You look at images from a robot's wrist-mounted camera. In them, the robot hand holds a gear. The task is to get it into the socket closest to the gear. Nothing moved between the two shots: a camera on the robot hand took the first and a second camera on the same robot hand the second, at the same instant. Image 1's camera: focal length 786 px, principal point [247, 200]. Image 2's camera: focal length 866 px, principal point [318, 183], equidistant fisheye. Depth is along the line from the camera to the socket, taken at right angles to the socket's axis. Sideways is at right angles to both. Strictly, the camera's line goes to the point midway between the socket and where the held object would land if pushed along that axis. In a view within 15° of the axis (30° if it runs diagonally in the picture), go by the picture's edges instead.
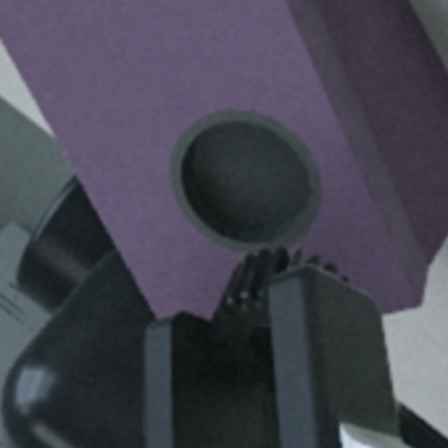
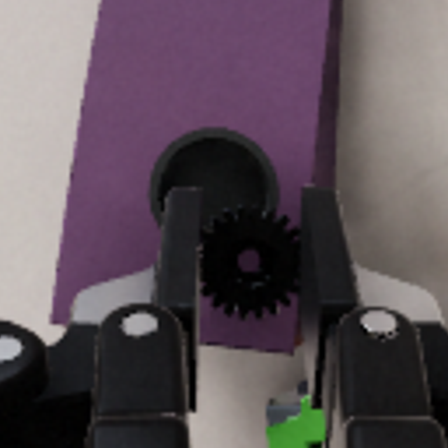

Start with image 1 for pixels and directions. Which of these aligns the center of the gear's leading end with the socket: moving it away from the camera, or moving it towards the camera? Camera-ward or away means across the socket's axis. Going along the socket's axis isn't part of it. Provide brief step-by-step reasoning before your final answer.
Leading end at [292, 297], socket at [243, 184]
Gap along the axis ≈ 18.0 mm
Pushed straight in, it lands at [315, 244]
Its miss has a component of 17.6 px away from the camera
Scale that way ≈ 4.64 px/mm
Offset = 17.6 / 4.64 = 3.8 mm
So: towards
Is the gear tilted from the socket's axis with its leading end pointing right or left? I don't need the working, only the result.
left
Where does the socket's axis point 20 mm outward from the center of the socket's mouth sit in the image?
[207, 237]
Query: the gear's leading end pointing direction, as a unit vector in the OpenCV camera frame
[0.26, -0.55, 0.79]
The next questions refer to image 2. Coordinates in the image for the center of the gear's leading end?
[248, 259]
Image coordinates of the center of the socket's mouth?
[214, 192]
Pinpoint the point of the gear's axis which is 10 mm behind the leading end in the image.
[250, 261]
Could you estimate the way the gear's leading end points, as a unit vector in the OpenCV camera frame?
[-0.12, 0.05, 0.99]
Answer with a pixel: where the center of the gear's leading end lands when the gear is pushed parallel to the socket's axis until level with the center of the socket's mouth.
[241, 265]
